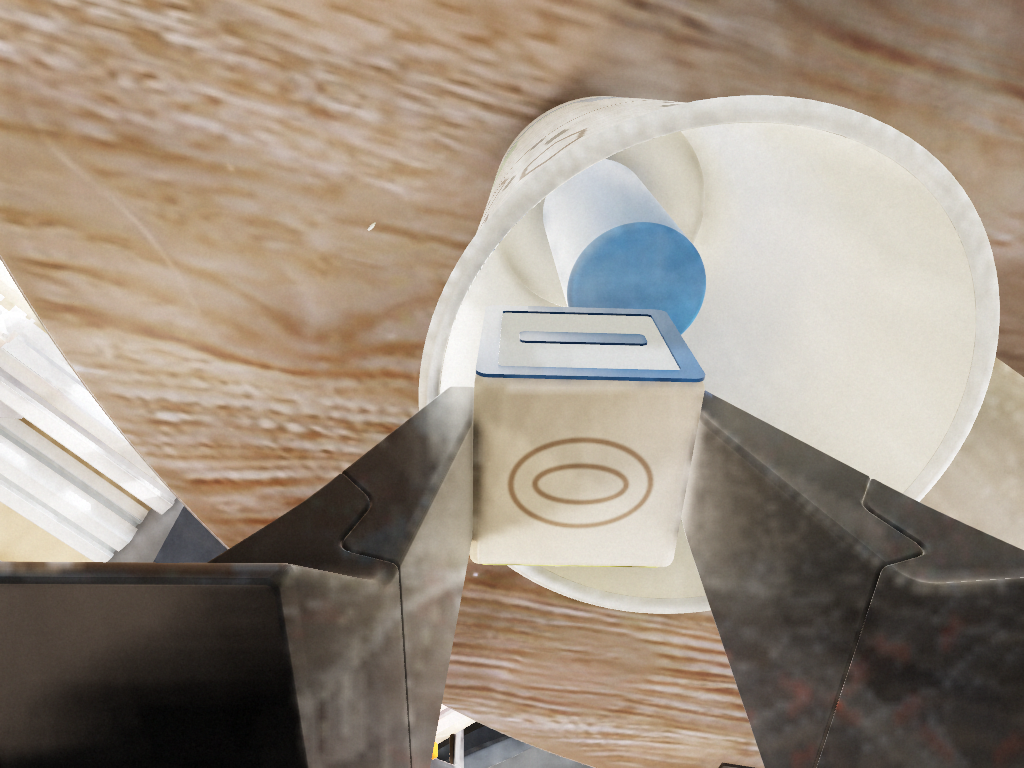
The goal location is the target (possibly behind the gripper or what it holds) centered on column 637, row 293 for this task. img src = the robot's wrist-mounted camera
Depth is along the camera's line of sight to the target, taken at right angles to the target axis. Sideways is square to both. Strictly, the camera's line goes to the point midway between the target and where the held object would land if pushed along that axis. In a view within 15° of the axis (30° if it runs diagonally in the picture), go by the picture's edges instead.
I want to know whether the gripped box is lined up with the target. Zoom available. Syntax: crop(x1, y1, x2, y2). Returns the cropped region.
crop(340, 130, 790, 580)
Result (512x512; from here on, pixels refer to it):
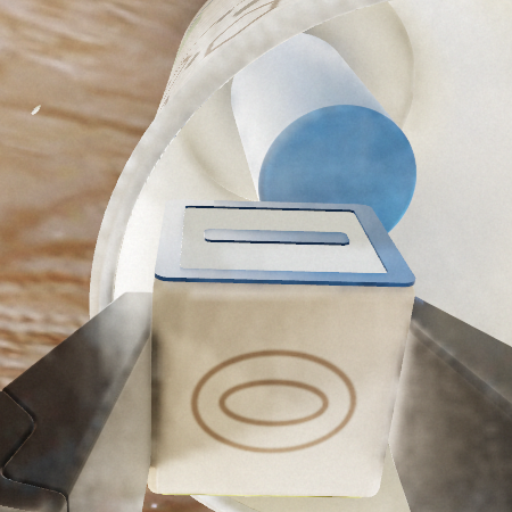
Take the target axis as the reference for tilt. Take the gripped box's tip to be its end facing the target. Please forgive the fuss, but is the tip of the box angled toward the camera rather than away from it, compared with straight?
No
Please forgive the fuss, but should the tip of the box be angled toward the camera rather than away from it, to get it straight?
Yes
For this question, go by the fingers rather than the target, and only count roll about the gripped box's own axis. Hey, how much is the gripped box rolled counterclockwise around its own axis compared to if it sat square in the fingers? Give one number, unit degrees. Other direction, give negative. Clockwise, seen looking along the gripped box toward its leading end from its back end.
-1
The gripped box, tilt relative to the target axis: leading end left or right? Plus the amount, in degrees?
1° right
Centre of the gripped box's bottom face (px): (259, 297)
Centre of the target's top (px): (338, 185)
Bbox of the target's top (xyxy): [258, 106, 417, 257]
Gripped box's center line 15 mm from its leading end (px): (268, 348)
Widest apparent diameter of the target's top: 164 px
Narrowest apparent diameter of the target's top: 146 px
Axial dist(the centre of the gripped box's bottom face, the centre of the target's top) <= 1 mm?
No
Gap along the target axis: 33.4 mm
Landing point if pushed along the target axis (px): (237, 208)
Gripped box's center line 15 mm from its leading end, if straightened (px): (272, 353)
